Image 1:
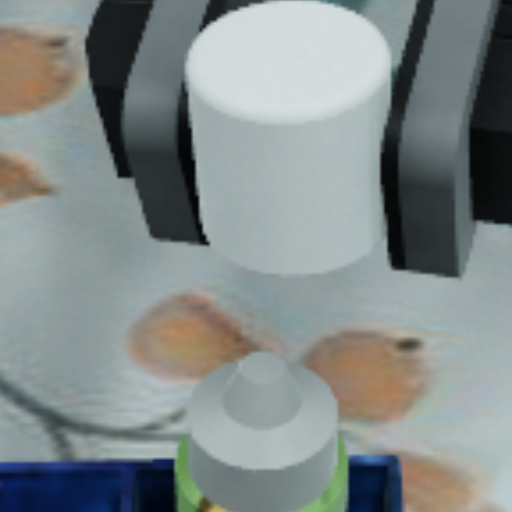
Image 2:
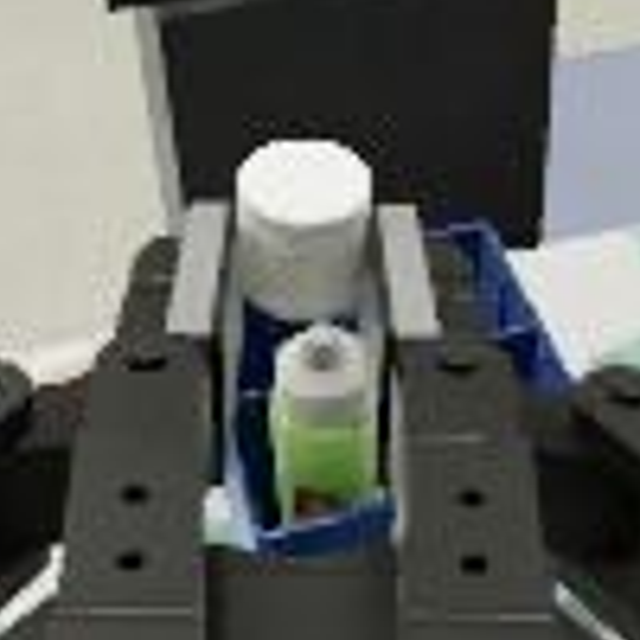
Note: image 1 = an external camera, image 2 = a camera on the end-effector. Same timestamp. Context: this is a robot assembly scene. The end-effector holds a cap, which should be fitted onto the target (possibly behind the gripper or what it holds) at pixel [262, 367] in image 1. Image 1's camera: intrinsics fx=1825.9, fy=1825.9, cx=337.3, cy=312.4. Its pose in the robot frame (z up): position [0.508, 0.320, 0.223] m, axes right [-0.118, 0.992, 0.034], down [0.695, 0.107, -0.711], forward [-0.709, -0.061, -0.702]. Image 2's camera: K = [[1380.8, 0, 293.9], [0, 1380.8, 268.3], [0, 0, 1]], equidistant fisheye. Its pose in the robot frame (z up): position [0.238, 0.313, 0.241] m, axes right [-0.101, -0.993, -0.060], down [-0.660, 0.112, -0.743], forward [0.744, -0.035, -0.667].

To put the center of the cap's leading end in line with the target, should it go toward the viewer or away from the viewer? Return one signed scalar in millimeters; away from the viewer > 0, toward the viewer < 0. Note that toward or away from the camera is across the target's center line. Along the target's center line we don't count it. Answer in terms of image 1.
-4.3
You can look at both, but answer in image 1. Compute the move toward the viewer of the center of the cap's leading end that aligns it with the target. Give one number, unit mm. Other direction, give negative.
+4.3
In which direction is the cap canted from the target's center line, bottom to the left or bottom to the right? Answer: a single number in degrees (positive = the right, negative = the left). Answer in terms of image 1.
+3.7
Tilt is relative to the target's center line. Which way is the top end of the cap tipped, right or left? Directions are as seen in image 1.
It's tipped left.
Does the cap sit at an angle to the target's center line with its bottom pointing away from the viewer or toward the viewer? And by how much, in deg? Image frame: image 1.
Toward, 2.2 degrees
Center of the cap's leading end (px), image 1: [297, 215]
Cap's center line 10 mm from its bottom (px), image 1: [292, 129]
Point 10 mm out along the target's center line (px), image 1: [262, 293]
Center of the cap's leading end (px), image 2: [302, 278]
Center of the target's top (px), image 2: [321, 333]
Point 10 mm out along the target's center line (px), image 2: [318, 285]
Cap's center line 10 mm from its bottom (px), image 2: [303, 224]
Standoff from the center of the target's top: 16.0 mm
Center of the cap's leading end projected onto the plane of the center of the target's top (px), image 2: [308, 357]
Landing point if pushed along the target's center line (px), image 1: [294, 336]
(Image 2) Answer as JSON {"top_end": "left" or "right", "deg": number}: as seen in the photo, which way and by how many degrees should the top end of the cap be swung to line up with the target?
{"top_end": "left", "deg": 4.0}
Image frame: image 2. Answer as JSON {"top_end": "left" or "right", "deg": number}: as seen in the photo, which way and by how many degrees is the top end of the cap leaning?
{"top_end": "right", "deg": 4.0}
